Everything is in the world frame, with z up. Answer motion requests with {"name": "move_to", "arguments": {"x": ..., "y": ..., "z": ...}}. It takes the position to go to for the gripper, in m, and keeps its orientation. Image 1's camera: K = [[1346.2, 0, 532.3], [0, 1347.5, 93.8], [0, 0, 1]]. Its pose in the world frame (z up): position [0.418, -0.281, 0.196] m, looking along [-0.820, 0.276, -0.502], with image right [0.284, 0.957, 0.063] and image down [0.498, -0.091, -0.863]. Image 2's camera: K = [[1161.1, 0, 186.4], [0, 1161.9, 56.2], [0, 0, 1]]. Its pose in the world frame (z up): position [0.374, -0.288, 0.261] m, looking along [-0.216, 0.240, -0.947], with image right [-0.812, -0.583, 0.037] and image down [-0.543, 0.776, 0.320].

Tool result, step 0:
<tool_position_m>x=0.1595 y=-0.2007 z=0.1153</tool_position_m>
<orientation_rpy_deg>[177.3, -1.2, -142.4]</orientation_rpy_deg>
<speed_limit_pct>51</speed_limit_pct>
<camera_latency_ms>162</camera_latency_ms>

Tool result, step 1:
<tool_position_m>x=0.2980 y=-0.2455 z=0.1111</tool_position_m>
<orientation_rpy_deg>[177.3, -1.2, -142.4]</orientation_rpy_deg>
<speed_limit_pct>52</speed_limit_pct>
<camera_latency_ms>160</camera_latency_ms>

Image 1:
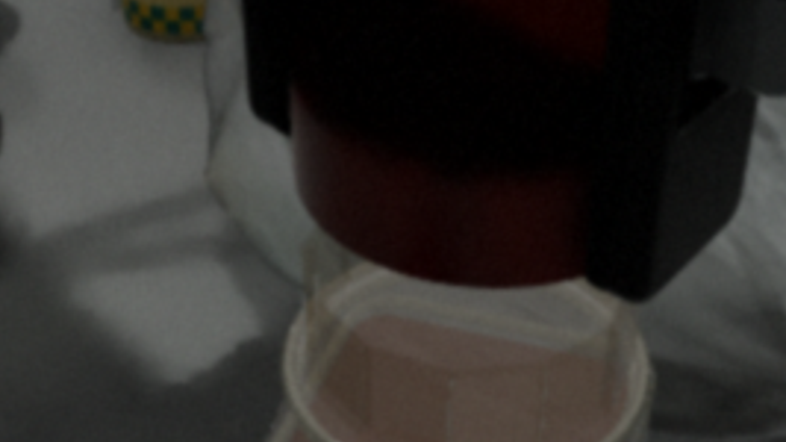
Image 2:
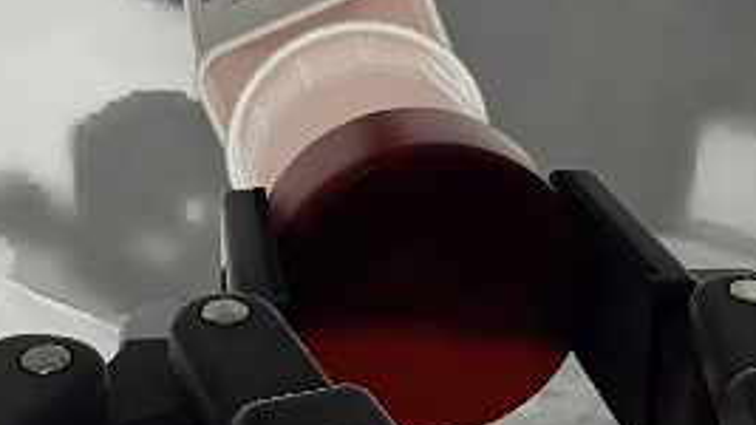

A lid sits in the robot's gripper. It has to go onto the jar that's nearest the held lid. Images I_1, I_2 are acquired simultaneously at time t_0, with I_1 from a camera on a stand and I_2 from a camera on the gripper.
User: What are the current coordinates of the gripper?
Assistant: x=0.2980 y=-0.2455 z=0.1111

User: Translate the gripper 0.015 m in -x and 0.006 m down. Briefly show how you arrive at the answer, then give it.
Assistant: Now at x=0.2980 y=-0.2455 z=0.1111
Move by x=-0.0150 y=0.0000 z=-0.0060
x: 0.2980 - 0.0150 = 0.2830
y: -0.2455 + 0.0000 = -0.2455
z: 0.1111 - 0.0060 = 0.1051
Final answer: {"name": "move_to", "arguments": {"x": 0.2830, "y": -0.2455, "z": 0.1051}}

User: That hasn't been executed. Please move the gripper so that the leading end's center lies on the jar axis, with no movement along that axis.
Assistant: {"name": "move_to", "arguments": {"x": 0.3048, "y": -0.2491, "z": 0.1111}}
